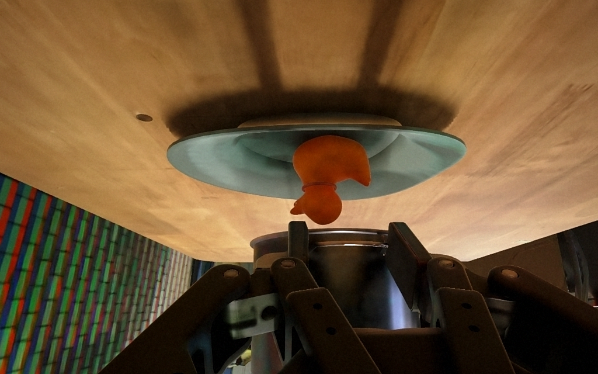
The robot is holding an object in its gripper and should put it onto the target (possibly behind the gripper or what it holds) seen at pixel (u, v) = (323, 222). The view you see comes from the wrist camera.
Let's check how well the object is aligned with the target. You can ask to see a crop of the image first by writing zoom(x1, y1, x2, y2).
zoom(240, 104, 510, 374)
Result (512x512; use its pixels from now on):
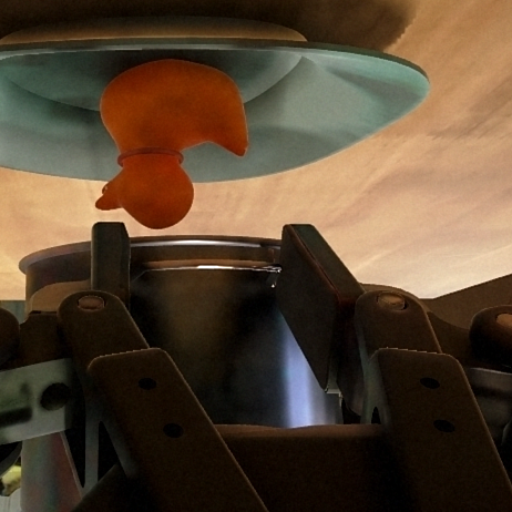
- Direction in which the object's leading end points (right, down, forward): [-0.01, -0.95, 0.30]
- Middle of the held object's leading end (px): (174, 263)
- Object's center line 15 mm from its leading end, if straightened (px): (175, 313)

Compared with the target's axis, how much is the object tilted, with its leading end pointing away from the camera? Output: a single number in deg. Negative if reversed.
-1

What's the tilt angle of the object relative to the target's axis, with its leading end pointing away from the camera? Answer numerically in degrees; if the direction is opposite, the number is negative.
-1
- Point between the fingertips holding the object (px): (200, 257)
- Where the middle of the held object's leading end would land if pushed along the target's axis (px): (173, 223)
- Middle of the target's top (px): (158, 224)
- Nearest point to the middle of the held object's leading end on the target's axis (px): (159, 265)
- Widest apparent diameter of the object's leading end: 317 px
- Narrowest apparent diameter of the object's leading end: 51 px
